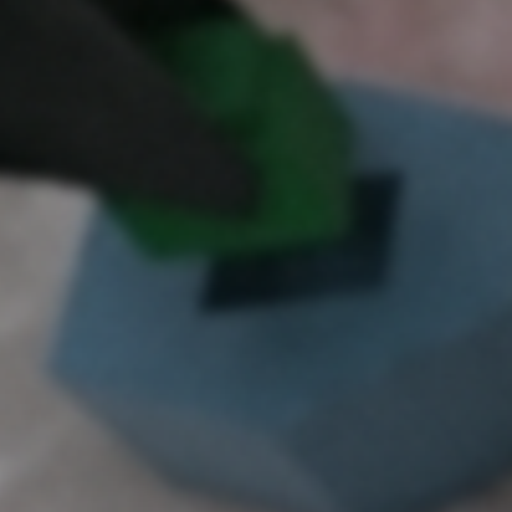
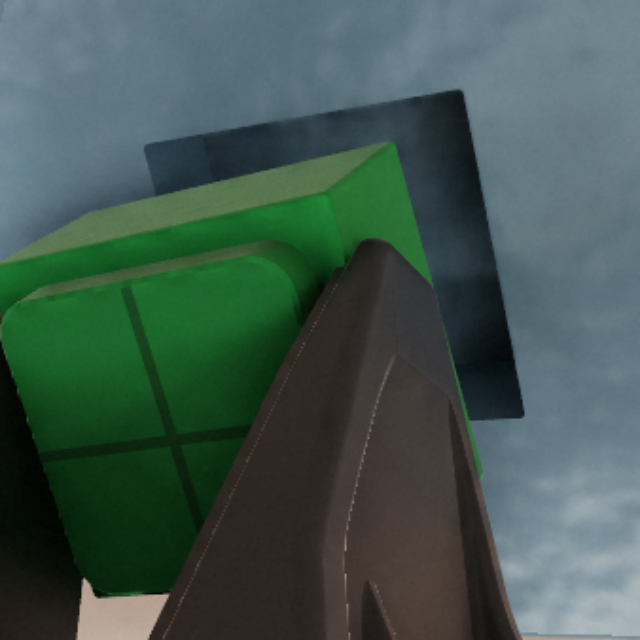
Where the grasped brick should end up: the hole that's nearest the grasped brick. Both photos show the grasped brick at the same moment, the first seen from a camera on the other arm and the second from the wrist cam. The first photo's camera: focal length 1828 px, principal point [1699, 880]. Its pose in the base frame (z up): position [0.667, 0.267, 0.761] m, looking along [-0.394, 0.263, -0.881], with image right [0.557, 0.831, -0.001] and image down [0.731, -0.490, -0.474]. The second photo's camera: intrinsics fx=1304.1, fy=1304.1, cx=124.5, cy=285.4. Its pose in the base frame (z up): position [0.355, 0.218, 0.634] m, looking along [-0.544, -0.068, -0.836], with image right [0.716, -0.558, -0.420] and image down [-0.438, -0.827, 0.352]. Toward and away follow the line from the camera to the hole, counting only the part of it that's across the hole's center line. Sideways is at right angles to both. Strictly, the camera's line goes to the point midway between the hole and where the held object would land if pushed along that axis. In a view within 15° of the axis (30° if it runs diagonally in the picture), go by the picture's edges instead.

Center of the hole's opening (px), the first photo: [303, 240]
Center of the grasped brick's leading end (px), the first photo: [256, 190]
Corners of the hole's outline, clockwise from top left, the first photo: [225, 193], [405, 167], [384, 289], [195, 317]
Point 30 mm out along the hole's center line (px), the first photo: [186, 104]
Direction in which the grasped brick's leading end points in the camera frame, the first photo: [-0.05, 0.49, 0.87]
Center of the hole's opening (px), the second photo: [328, 277]
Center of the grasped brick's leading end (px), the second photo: [277, 338]
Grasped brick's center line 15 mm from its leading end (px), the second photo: [217, 398]
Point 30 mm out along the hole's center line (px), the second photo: [220, 407]
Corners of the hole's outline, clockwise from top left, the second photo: [142, 144], [462, 88], [525, 417], [218, 434]
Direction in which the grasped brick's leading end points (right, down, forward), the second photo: [0.44, -0.30, 0.85]
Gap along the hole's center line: 9.7 mm
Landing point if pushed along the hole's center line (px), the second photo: [308, 301]
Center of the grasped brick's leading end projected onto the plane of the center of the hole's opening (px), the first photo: [292, 232]

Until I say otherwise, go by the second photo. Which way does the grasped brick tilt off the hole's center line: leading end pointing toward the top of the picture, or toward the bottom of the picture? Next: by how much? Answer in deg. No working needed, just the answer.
3° down

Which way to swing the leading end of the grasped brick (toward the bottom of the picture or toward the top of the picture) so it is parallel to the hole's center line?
Up

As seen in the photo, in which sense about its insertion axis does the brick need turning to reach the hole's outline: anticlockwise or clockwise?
clockwise

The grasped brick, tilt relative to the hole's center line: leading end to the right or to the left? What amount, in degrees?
1° right

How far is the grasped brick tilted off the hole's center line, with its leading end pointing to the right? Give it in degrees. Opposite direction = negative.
1

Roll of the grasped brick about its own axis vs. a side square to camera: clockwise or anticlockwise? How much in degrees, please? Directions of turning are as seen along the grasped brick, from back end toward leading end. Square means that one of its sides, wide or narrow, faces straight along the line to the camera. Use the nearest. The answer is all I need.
32° clockwise

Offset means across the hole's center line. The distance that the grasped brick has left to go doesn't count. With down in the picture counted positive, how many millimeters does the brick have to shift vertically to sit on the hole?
-3.0 mm

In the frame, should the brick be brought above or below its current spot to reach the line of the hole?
Above
